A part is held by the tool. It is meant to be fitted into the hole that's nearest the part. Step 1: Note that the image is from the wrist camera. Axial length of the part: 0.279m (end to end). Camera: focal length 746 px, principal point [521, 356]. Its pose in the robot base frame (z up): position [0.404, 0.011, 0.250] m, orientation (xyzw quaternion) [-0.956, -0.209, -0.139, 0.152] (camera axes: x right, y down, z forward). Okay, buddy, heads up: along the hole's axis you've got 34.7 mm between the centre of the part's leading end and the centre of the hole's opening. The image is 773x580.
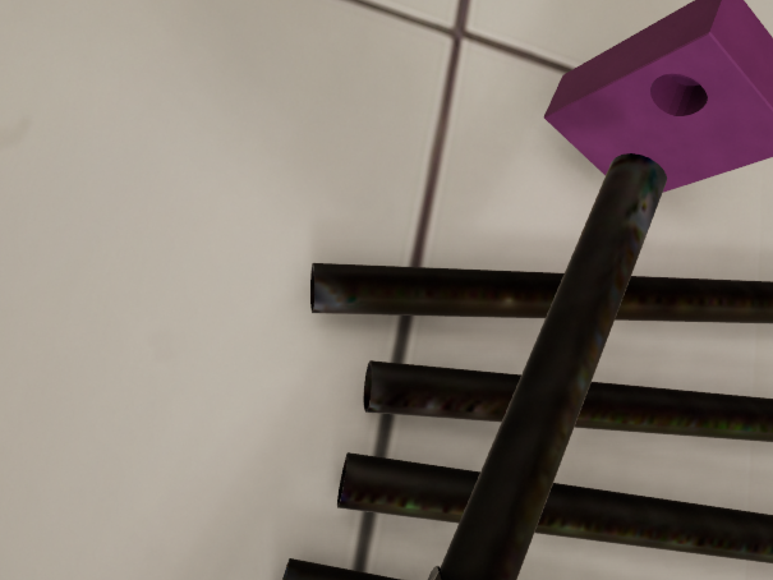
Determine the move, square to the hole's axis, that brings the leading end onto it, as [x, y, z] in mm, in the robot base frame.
[3.0, 0.0, 0.5]

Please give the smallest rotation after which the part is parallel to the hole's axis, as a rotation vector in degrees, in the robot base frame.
[5, 0, 2]

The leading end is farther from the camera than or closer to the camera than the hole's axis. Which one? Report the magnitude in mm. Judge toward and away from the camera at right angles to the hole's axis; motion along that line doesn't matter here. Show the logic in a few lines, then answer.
Leading end at [638, 175], hole at [678, 96]
Gap along the axis ≈ 34.7 mm
Pushed straight in, it lands at [670, 92]
Its miss has a component of 0.7 px closer to the camera
Scale that way ≈ 2.22 px/mm
Offset = 0.7 / 2.22 = 0.3 mm
So: 0.3 mm closer

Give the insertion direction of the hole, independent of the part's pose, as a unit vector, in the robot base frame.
[0.00, 1.00, 0.00]

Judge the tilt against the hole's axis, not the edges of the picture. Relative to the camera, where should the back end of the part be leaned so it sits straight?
Away from the camera

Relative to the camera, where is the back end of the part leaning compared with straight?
Toward the camera
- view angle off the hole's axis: 48°
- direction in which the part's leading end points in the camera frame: [0.36, -0.83, 0.43]
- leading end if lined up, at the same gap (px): [647, 179]
